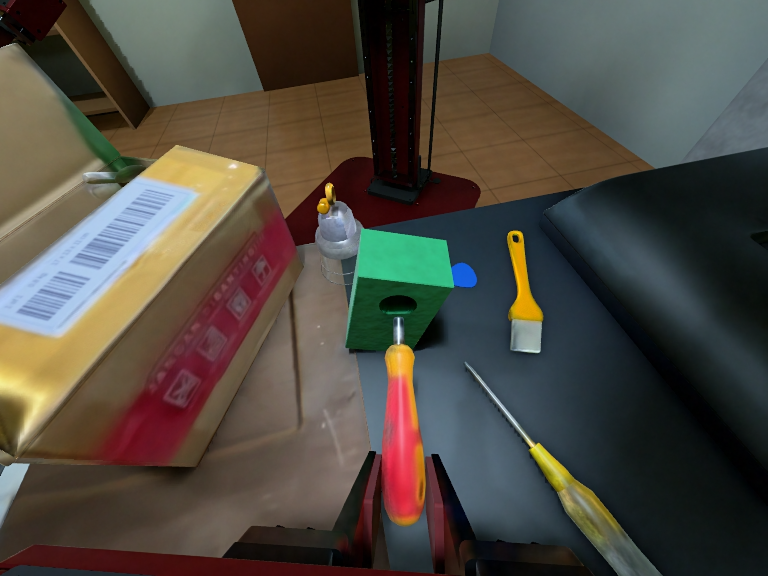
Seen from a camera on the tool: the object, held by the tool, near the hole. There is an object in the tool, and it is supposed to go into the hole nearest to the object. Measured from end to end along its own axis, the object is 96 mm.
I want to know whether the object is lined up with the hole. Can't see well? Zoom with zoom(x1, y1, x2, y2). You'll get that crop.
zoom(330, 290, 520, 480)
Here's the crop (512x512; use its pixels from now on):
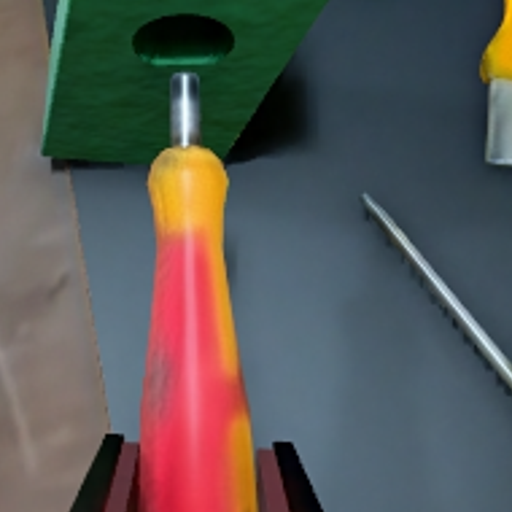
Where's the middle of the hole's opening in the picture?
(183,43)
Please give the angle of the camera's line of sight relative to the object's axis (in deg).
73°
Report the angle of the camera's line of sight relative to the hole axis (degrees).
58°
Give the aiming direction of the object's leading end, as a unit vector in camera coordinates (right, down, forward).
[-0.01, -0.92, 0.39]
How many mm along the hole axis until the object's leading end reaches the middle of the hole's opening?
7 mm
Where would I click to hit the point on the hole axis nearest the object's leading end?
(183,70)
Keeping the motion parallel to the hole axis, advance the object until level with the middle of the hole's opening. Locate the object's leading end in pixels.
(183,48)
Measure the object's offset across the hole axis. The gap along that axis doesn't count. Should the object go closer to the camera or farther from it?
Closer
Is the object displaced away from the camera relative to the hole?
Yes
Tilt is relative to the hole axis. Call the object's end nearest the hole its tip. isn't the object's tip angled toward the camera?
yes
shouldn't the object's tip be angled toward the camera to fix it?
no
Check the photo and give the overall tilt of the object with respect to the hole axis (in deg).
13°
